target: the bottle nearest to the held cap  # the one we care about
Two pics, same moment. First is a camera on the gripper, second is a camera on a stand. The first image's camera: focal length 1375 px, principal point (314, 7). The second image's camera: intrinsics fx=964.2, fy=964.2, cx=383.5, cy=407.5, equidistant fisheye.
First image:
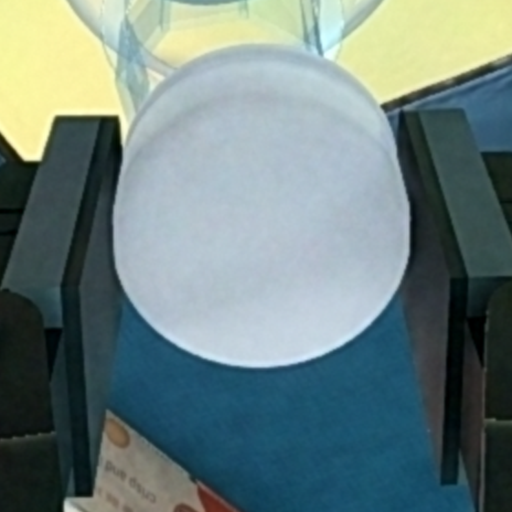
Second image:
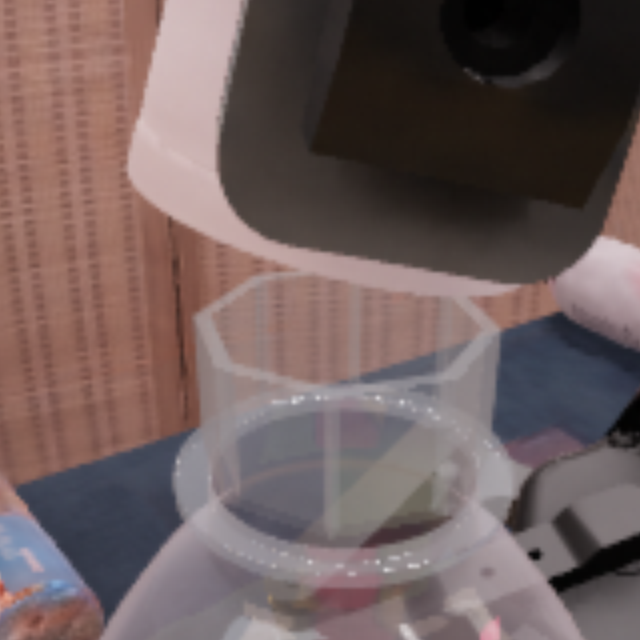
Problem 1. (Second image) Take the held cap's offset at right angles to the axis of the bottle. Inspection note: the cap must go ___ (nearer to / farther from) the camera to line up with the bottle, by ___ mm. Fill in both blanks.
Farther from, 4.3 mm
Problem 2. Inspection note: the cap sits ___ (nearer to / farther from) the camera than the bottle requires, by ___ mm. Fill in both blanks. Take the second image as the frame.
Nearer to, 4.3 mm
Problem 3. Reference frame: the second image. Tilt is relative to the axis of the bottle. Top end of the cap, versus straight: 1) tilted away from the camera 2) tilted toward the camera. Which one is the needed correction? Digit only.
2
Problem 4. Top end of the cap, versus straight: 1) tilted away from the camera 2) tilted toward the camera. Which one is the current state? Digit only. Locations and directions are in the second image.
1
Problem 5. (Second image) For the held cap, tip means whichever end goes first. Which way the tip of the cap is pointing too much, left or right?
It points too much to the left.
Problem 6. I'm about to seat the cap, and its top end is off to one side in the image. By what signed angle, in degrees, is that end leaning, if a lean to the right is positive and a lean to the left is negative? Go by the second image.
14.2°
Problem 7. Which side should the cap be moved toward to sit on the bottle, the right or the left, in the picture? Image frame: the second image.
right
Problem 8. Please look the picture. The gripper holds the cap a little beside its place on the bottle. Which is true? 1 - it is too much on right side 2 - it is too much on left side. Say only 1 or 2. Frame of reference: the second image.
2
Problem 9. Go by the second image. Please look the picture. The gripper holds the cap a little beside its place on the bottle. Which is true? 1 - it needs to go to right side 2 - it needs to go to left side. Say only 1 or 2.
1
